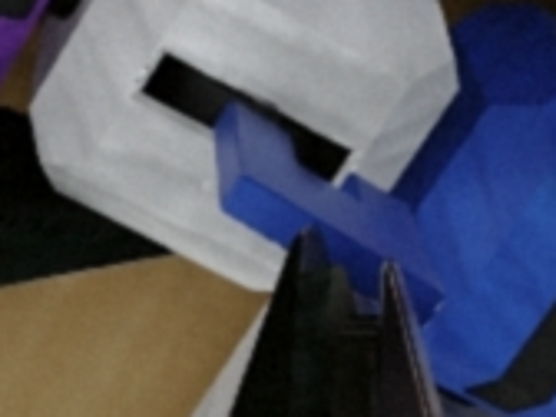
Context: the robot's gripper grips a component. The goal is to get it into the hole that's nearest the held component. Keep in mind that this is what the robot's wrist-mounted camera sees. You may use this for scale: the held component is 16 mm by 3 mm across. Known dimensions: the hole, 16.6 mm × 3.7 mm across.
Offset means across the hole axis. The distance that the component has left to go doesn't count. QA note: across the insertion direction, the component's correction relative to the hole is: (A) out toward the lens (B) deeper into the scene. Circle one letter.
A
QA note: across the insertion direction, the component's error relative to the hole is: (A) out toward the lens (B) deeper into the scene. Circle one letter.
B
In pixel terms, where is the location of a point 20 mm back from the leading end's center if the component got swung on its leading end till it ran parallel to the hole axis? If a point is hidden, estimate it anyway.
(333,283)
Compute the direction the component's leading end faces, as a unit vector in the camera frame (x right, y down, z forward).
[-0.01, -0.20, 0.98]
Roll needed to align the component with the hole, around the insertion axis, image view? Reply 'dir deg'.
ccw 2
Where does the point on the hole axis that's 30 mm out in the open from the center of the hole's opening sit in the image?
(272,318)
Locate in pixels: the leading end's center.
(308,158)
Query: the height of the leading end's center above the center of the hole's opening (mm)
1.1 mm
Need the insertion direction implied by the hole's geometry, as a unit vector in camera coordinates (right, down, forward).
[-0.03, -0.34, 0.94]
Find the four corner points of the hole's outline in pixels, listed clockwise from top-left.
(165,53), (352,152), (326,192), (139,94)
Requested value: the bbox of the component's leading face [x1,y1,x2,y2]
[217, 96, 397, 218]
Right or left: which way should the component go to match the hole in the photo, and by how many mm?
Left, 4.2 mm
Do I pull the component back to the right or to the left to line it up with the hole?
left
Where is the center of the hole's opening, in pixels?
(246,123)
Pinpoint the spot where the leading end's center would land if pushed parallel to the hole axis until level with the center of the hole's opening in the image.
(306,152)
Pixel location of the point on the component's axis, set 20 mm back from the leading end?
(330,242)
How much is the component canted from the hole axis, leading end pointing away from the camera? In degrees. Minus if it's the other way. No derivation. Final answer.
8
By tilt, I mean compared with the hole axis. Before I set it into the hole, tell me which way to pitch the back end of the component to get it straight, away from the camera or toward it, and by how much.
Away from the camera by 8°
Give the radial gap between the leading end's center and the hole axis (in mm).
5.3 mm
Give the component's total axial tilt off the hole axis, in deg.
8°
